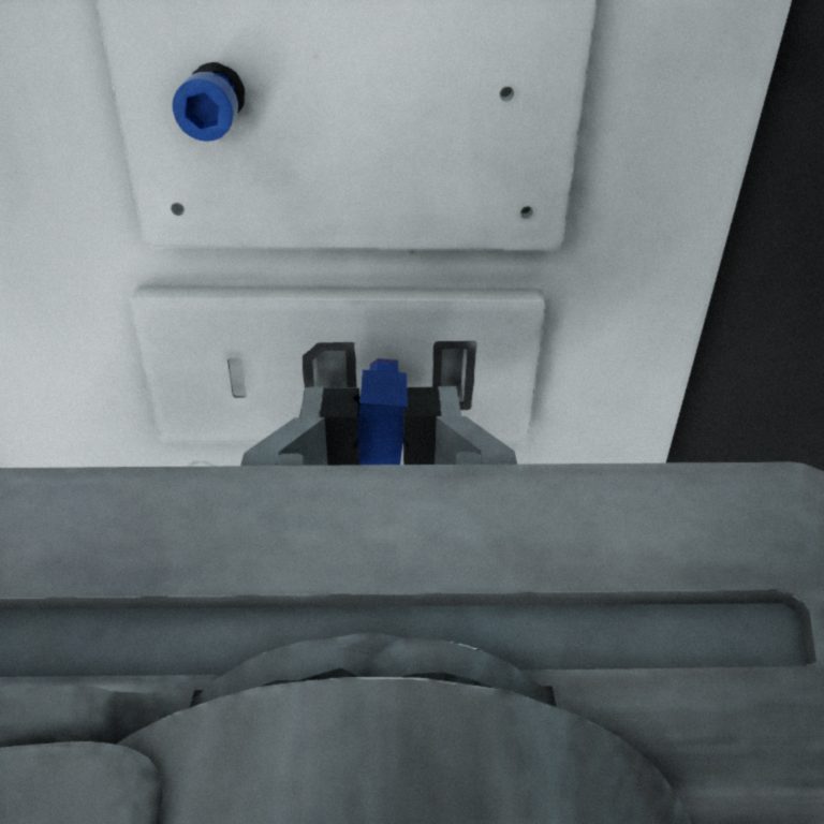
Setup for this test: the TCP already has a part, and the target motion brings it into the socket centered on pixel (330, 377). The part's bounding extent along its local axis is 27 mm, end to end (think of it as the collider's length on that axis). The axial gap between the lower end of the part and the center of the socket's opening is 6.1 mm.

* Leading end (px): (381, 383)
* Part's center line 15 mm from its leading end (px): (381, 412)
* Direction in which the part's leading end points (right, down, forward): [-0.02, -0.56, 0.83]
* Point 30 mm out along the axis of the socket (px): (322, 438)
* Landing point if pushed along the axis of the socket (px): (382, 372)

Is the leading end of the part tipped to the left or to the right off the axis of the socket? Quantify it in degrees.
0°

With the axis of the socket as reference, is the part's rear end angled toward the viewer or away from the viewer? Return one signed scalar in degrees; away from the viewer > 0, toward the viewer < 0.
-1

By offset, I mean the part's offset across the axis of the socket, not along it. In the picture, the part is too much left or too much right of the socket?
Too much right

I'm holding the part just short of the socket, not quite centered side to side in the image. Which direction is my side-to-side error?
Rightward.

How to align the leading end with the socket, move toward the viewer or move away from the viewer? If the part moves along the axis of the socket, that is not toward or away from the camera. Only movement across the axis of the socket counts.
Away
